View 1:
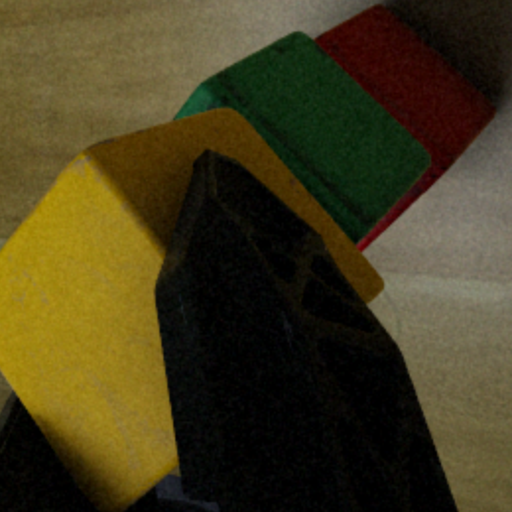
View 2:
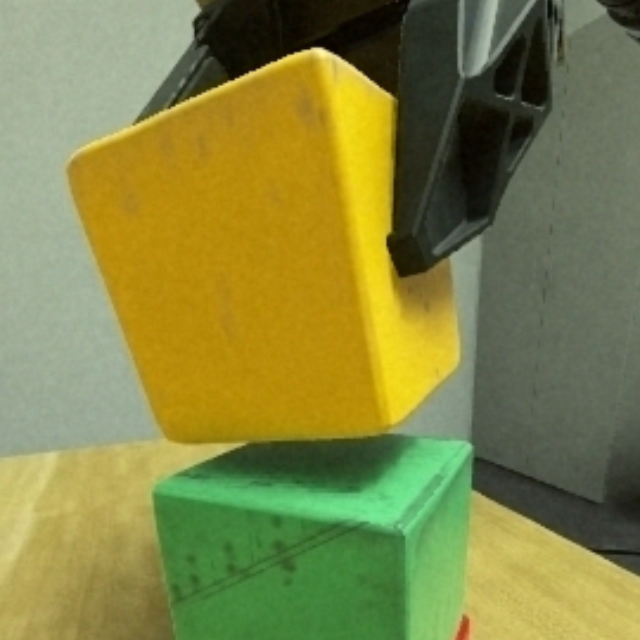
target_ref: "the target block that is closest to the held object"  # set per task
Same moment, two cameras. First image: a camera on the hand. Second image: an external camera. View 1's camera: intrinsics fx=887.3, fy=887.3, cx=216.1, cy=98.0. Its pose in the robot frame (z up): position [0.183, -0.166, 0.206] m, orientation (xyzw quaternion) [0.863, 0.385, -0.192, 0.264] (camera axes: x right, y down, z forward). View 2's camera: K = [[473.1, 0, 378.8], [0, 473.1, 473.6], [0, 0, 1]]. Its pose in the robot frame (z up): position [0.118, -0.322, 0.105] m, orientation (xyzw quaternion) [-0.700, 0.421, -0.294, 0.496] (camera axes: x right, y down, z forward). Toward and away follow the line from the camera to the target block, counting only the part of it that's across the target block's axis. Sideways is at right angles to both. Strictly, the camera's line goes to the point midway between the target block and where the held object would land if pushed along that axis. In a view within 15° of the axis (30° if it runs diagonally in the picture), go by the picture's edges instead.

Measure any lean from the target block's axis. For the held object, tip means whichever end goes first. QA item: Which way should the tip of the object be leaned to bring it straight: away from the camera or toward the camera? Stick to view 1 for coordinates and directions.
The tip should be leaned 7° toward the camera.
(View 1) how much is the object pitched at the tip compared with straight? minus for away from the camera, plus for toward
-7°
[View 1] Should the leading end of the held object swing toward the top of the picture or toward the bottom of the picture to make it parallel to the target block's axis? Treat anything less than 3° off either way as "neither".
Up
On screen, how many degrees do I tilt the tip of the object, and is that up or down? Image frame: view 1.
7°, up
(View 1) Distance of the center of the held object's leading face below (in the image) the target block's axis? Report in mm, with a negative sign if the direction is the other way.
7.0
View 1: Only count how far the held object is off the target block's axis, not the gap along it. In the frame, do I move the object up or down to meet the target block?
up
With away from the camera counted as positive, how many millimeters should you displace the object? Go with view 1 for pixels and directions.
5.0 mm
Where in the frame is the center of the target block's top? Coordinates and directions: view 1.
(221, 224)
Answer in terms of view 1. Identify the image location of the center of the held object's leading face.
(239, 258)
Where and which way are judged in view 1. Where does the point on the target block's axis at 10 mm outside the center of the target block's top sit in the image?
(191, 247)
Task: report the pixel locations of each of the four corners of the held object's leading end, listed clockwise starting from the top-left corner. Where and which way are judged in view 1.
(234, 99), (392, 283), (244, 409), (113, 237)
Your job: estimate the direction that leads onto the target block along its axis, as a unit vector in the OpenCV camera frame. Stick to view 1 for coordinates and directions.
[0.53, -0.31, 0.79]
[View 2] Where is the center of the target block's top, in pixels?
(331, 458)
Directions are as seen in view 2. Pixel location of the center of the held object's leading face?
(327, 403)
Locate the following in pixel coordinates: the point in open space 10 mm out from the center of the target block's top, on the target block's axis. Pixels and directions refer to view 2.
(328, 398)
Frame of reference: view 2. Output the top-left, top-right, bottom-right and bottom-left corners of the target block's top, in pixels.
(141, 483), (290, 422), (475, 439), (409, 527)
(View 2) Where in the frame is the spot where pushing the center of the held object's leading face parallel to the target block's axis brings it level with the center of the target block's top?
(329, 444)
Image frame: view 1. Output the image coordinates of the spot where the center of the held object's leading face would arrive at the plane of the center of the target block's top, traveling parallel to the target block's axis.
(260, 240)
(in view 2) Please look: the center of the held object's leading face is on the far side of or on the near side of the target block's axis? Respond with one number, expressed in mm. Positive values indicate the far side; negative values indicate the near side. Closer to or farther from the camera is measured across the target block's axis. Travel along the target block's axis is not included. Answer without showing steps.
8.6
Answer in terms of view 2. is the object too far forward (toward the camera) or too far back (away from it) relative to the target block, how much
too far back, 8.6 mm
